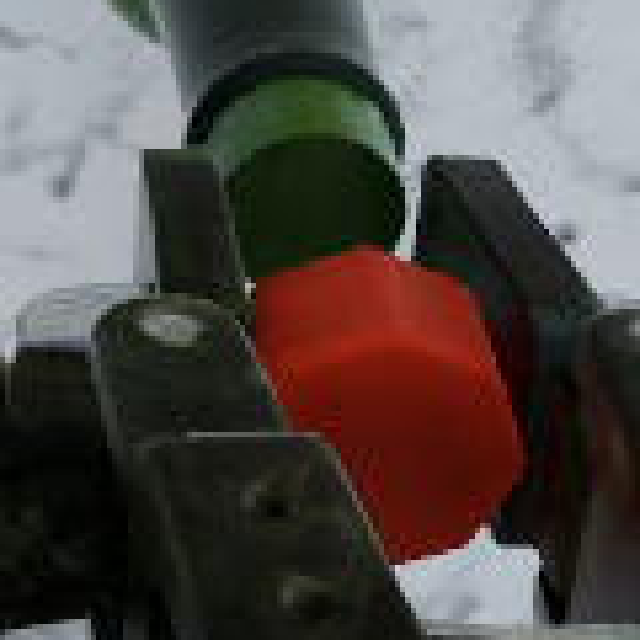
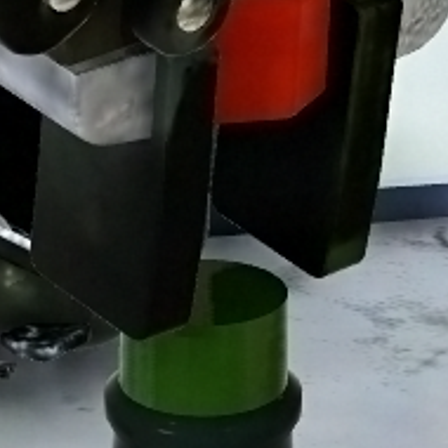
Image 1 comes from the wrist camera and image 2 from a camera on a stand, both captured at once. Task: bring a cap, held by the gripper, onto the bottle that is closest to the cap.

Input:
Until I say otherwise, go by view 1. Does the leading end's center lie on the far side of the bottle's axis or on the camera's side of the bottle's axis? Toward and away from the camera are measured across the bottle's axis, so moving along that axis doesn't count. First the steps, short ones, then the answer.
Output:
View 1: leading end at [349, 367], bottle at [309, 218]
View 2: leading end at [218, 81], bottle at [204, 291]
Let g be the gap along the axis, d the offset away from view 1's camera, and s the offset to the right in view 1
s ≈ 0.3 mm
In view 1 it looks 13.6 mm out along the axis: 0.57 g + 0.82 d = 13.6
In view 2 it looks 24.3 mm out along the axis: 0.92 g + 0.2 d - 0.34 s = 24.3
Solving: g = 27.0 mm, d = -2.2 mm
So: Camera's side
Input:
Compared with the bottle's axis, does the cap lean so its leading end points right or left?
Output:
Left
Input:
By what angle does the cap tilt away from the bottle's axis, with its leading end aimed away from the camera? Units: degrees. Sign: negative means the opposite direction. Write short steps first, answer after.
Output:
Leading end at [349, 367]
10 mm back along its center line: [369, 433]
If it were straight, that would be at [367, 442]
The difference has a component of 8.6 px towards the camera
At about 9.06 px/mm, that's 8.6 / 9.06 = 0.9 mm
Its back end leans asin(0.9 / 10) = 5° that way, so its leading end points away from the camera
So: 5
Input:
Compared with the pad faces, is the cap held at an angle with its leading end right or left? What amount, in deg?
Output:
0°
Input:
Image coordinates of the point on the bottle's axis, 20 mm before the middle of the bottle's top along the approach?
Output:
[338, 337]
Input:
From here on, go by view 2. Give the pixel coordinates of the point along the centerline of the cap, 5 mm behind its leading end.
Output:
[221, 41]
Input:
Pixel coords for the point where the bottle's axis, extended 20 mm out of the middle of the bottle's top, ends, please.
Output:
[204, 134]
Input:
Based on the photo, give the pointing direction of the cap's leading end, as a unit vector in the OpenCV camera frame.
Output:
[-0.07, 0.91, 0.41]
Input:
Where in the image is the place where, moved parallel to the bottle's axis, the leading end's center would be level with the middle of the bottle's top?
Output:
[218, 295]
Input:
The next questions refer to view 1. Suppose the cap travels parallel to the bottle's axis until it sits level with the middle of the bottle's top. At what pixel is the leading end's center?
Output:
[307, 201]
